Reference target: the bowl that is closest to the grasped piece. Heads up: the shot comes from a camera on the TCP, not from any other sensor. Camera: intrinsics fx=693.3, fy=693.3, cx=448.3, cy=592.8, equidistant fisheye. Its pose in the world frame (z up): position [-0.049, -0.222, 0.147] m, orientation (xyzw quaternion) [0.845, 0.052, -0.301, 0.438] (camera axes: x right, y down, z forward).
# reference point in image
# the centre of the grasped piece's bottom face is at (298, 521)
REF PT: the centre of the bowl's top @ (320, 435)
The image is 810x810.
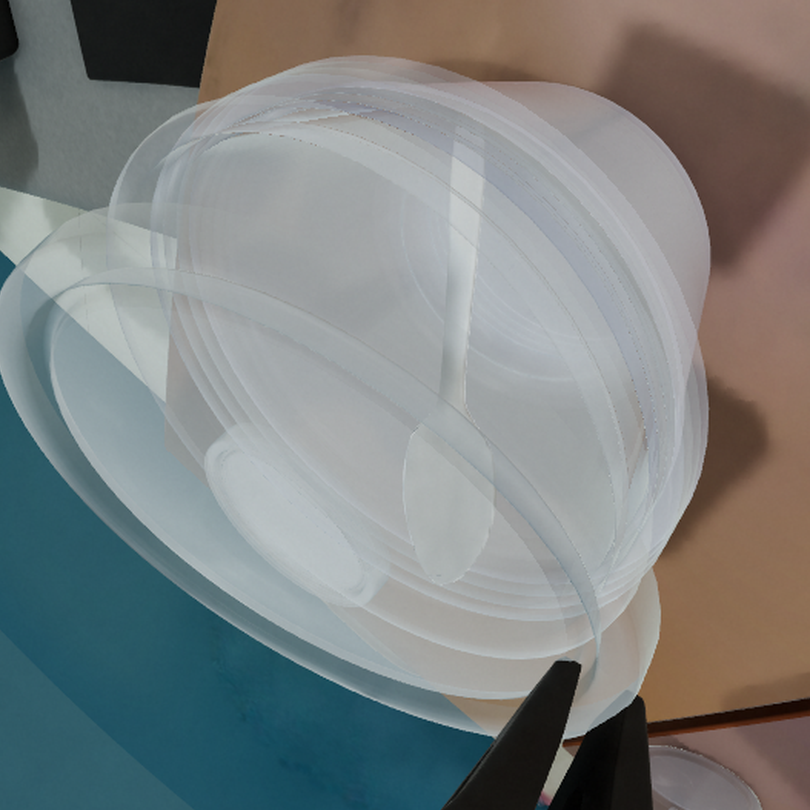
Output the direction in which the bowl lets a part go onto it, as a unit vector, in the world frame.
[0.00, 0.00, -1.00]
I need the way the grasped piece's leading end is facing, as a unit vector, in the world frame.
[-0.12, 0.11, -0.99]
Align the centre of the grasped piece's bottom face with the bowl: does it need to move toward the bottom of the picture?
no
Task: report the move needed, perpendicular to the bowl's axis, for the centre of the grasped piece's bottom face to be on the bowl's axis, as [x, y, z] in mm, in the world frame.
[-5.3, 5.8, 0.0]
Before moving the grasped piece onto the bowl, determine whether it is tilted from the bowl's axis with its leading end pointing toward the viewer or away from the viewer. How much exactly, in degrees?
away, 1°
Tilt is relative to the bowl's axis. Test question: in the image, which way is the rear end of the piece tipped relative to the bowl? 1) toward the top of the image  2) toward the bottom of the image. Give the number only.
2
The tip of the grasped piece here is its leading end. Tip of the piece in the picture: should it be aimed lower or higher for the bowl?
lower
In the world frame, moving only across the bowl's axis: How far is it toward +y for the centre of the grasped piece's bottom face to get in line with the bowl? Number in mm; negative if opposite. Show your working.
Move toward the bottom of the picture ≈ -7.8 mm, along [0.67, -0.74, 0.00]
Move away from the viewer ≈ 0.0 mm, along [-0.74, -0.67, 0.00]
y: -7.8 × -0.74 + 0.0 × -0.67 = 5.8 mm
Final answer: 5.8
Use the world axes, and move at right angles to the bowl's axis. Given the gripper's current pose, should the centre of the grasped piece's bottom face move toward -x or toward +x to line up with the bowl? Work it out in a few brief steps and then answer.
Move toward the bottom of the picture ≈ -7.8 mm, along [0.67, -0.74, 0.00]
Move away from the viewer ≈ 0.0 mm, along [-0.74, -0.67, 0.00]
x: -7.8 × 0.67 + 0.0 × -0.74 = -5.2 mm
Final answer: -x
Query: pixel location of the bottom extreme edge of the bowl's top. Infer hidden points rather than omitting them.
(540, 661)
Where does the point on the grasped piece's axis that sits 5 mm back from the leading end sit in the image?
(282, 545)
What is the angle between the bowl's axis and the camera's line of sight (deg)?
62°
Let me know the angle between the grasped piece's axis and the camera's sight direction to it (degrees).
68°
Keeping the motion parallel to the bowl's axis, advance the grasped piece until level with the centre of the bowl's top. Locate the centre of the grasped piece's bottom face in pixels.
(351, 466)
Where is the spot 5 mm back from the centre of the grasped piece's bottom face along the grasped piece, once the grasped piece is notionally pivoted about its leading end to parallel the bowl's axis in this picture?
(278, 542)
